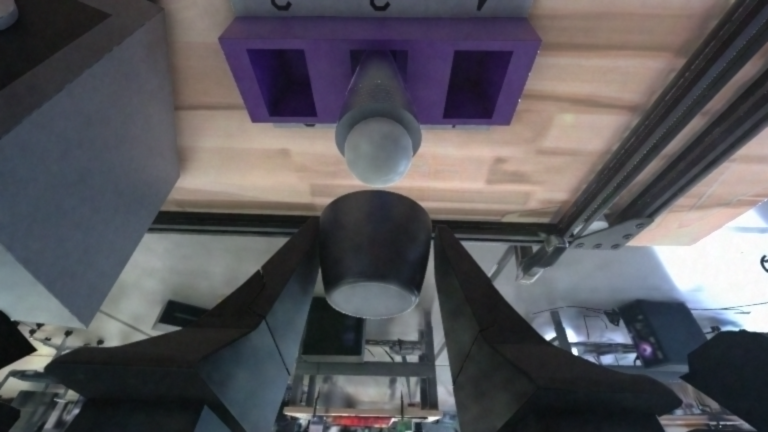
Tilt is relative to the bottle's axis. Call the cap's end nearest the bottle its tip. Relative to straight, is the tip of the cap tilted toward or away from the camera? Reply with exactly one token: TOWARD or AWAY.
AWAY

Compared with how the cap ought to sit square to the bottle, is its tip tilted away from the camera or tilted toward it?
Away from the camera

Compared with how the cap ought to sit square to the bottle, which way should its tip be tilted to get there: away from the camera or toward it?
Toward it
